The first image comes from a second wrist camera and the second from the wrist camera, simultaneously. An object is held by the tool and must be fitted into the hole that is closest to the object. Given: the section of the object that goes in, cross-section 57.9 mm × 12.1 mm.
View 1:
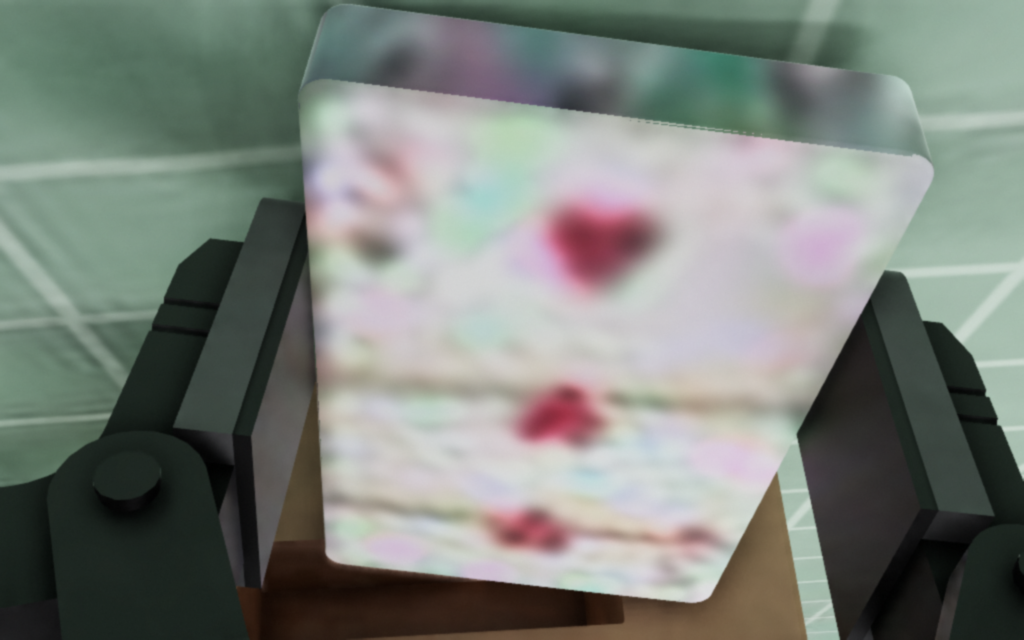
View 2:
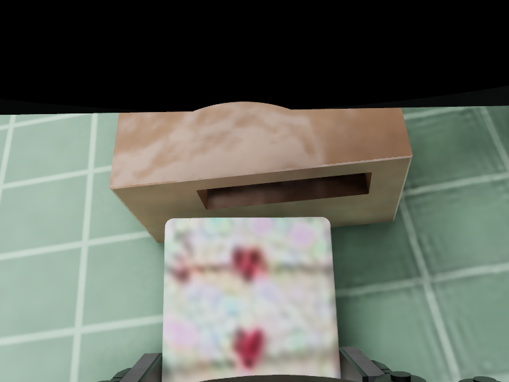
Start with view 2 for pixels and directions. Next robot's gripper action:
Tilt the object's rear end 15° to the near side, pivoting on its leading end. Roll it 9° counterclockwise, as seen from its rear end. Shift the object 1.4 cm right and 0.4 cm to the near side. Then slide it straight in.
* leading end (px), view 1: [520, 549]
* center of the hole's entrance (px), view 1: [428, 583]
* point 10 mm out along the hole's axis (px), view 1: [428, 569]
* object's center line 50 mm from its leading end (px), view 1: [568, 345]
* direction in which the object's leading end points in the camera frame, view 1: [-0.11, 0.65, 0.75]
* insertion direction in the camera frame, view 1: [-0.08, 0.43, 0.90]
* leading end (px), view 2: [247, 219]
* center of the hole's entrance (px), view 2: [284, 192]
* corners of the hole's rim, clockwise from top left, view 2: [195, 190], [372, 172], [368, 193], [206, 209]
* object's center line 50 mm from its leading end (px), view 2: [250, 366]
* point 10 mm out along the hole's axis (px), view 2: [286, 217]
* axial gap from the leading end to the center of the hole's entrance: 0.8 cm
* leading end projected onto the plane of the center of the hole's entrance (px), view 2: [246, 199]
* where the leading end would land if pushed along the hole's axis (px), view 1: [516, 562]
